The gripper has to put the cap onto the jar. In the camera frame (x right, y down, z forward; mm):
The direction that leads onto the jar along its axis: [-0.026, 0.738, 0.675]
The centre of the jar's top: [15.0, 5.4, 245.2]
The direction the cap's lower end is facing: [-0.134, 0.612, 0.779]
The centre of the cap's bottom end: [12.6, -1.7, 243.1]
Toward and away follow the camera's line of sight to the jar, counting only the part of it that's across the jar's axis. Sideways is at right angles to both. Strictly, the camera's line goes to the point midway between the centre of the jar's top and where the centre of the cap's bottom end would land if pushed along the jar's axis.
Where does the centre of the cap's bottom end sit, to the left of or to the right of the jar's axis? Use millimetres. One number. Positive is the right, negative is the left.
-2.9

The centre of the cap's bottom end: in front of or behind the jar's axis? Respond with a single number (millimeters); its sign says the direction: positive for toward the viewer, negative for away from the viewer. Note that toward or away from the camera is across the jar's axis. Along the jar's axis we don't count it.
-3.0

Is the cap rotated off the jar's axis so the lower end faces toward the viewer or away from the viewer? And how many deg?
9° away

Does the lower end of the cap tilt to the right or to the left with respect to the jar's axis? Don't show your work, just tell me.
left
